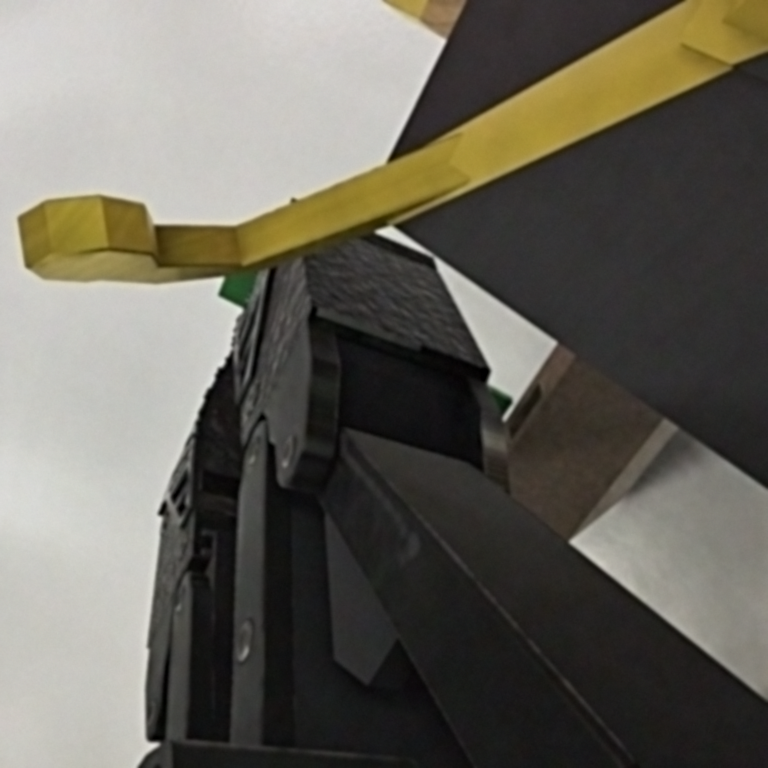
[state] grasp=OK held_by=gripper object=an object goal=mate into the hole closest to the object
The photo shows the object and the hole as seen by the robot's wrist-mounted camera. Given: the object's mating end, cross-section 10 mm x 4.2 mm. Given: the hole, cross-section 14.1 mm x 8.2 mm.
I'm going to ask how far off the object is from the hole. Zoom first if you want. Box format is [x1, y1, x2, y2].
[460, 350, 580, 470]
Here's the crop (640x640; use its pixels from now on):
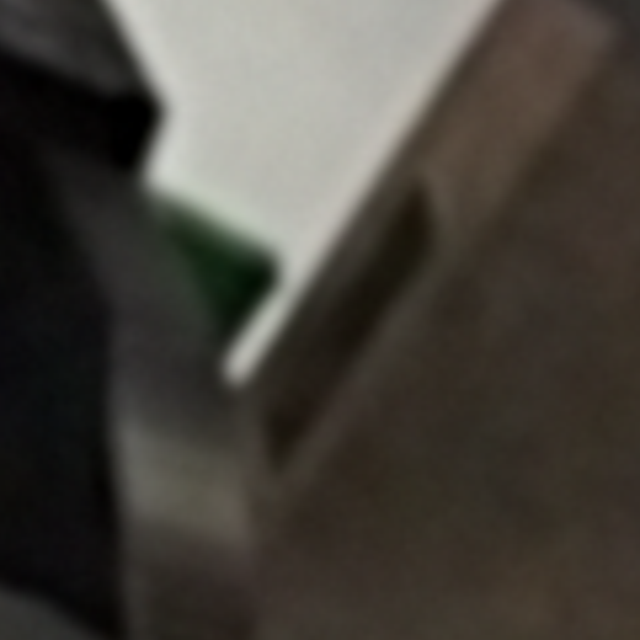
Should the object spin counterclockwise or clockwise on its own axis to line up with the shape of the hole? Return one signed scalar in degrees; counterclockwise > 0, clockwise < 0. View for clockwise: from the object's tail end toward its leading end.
+4.7
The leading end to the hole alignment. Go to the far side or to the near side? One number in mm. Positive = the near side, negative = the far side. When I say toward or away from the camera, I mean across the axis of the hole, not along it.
+9
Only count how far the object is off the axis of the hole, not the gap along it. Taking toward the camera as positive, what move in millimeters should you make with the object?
9 mm
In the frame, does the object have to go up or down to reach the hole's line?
It has to go up in the frame.
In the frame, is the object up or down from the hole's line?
It's down from the line in the frame.
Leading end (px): (233, 346)
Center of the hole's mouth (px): (345, 329)
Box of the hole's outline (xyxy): [255, 168, 443, 492]
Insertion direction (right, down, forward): [0.88, 0.47, 0.09]
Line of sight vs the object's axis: 74.4°
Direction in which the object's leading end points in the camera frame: [0.89, 0.45, 0.09]
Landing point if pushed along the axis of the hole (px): (262, 361)
